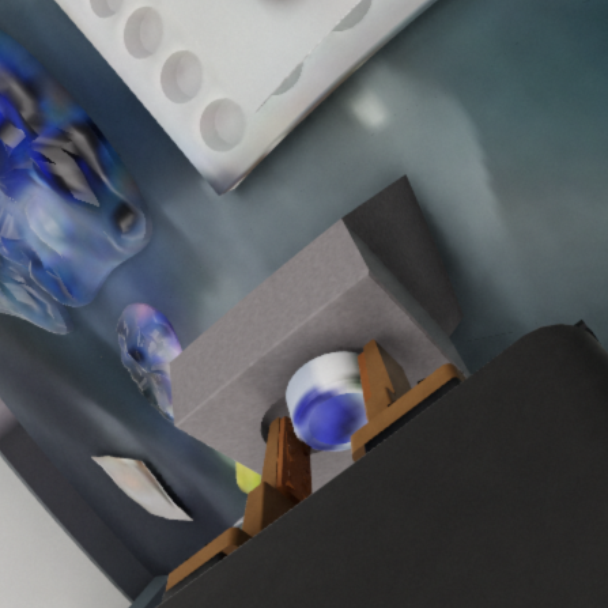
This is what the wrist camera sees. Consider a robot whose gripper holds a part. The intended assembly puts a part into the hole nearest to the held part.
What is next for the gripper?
Shift the part 11.3 mm left and 14.7 mm to the far side. Then slide it straight in.
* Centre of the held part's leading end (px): x=334, y=389
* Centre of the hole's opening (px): x=308, y=423
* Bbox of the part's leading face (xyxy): [286, 351, 380, 423]
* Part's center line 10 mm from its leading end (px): x=341, y=411
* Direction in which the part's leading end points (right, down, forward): [-0.24, -0.73, 0.64]
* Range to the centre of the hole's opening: 20.8 cm
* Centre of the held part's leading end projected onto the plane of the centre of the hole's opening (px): x=332, y=383
